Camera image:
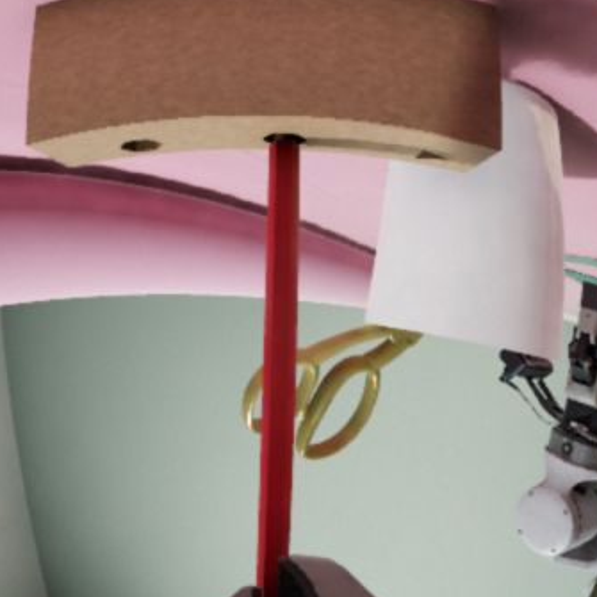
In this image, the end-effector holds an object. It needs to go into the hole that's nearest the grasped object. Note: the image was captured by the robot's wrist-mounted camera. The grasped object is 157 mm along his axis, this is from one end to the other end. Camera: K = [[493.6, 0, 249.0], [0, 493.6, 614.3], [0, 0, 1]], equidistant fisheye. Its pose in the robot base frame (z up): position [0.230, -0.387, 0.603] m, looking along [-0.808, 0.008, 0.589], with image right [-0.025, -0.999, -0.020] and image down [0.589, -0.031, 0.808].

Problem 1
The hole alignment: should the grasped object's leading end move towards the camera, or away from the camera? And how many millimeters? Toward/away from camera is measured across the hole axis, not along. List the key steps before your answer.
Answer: Leading end at (284, 146), hole at (285, 139)
Gap along the axis ≈ 1.8 mm
Pushed straight in, it lands at (284, 141)
Its miss has a component of 1.6 px away from the camera
Scale that way ≈ 1.0 px/mm
Offset = 1.6 / 1.0 = 1.6 mm
=> Towards, 1.6 mm

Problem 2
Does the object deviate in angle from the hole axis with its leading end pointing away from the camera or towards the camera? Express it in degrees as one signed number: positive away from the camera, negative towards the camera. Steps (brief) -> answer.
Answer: If it were straight, the object would be seen about 72° from end-on
It's seen about 54° from end-on
Its rear end leans 72 - 54 = 18° towards the camera, so its leading end points away from the camera
=> 18

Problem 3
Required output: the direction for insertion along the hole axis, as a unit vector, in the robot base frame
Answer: [0.00, 0.00, -1.00]

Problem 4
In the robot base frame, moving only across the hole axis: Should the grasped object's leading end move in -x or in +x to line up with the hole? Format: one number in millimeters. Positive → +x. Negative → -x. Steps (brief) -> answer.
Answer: Move right ≈ 0.1 mm, along [0.03, -1.00, 0.00]
Move away from the camera ≈ -1.6 mm, along [-1.00, -0.03, 0.00]
x: 0.1 × 0.03 + -1.6 × -1.0 = 1.6 mm
=> 1.6

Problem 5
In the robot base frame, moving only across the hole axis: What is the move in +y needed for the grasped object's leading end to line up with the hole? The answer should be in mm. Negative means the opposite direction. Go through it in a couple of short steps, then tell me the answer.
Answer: Move right ≈ 0.1 mm, along [0.03, -1.00, 0.00]
Move away from the camera ≈ -1.6 mm, along [-1.00, -0.03, 0.00]
y: 0.1 × -1.0 + -1.6 × -0.03 = -0.1 mm
=> -0.1

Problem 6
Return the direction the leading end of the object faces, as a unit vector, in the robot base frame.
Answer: [-0.31, 0.00, -0.95]
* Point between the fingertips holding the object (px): (270, 592)
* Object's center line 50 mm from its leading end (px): (281, 292)
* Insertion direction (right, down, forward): [0.02, -0.81, -0.59]
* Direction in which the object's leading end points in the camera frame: [0.03, -0.95, -0.31]
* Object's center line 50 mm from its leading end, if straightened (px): (279, 301)
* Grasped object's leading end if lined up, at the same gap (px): (284, 144)
